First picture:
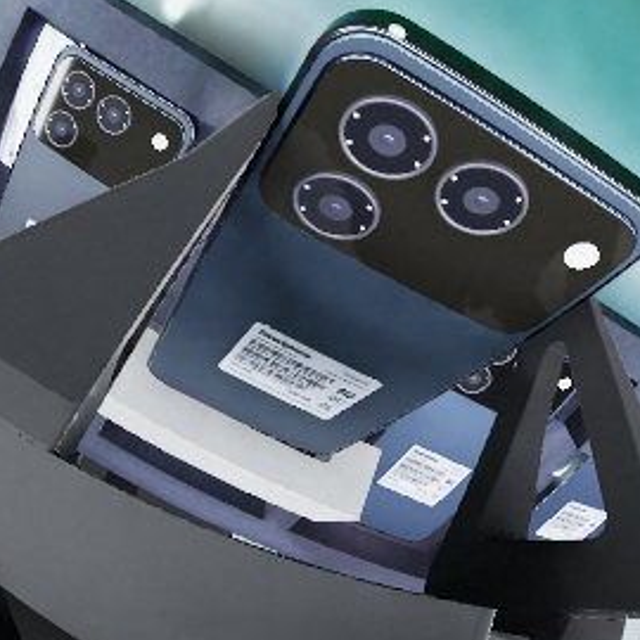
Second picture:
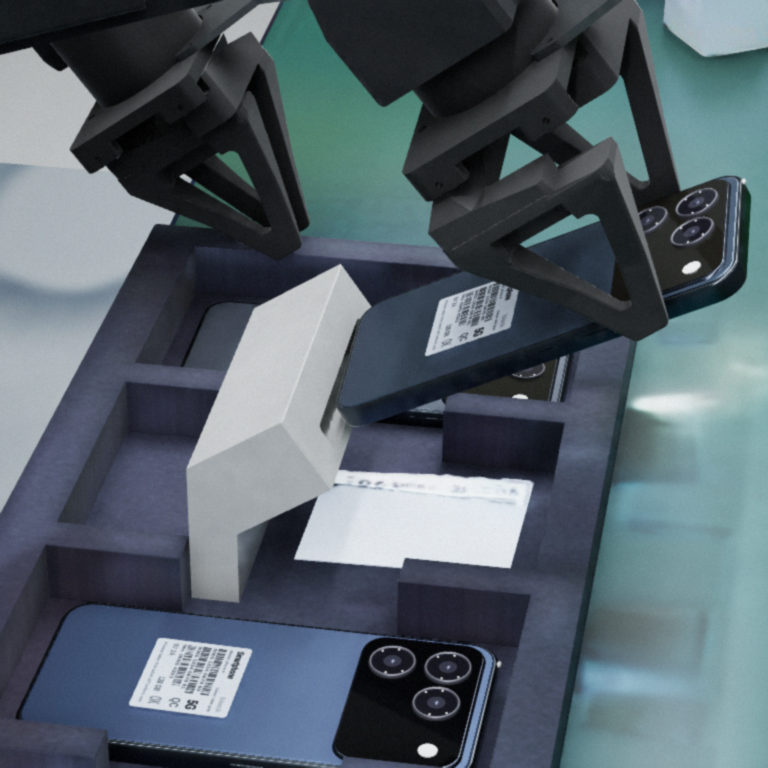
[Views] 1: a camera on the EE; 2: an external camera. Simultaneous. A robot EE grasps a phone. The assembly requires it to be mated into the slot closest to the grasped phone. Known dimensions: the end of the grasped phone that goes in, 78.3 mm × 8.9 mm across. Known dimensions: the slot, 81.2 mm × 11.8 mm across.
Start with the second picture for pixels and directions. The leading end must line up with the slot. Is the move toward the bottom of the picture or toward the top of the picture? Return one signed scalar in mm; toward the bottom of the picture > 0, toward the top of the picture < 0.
3.5
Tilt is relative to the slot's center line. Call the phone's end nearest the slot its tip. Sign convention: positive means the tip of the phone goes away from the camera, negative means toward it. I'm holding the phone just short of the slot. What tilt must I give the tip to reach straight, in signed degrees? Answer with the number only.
3.7
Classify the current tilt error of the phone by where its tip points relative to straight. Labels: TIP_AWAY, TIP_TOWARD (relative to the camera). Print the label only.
TIP_TOWARD
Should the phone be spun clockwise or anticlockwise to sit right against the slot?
clockwise
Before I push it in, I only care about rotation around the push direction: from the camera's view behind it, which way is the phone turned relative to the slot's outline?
Counterclockwise
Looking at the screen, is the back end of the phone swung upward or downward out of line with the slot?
downward
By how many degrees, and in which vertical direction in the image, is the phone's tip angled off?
5.5° up
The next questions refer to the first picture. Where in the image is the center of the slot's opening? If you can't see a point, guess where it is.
(244, 408)
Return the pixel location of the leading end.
(239, 412)
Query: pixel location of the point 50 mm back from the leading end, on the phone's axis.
(288, 366)
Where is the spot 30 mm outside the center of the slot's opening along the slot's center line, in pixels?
(269, 393)
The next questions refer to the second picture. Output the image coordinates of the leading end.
(350, 369)
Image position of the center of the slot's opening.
(347, 381)
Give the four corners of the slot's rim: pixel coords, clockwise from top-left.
(357, 316), (374, 339), (336, 451), (318, 427)
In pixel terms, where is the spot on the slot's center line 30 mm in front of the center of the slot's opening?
(412, 349)
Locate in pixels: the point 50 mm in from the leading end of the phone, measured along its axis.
(468, 325)
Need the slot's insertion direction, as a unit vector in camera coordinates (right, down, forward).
[-0.82, 0.40, 0.41]
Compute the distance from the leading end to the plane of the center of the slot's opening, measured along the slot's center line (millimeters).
3.2 mm
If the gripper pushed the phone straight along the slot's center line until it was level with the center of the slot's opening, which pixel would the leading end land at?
(343, 373)
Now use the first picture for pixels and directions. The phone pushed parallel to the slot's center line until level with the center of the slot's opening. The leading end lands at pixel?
(237, 413)
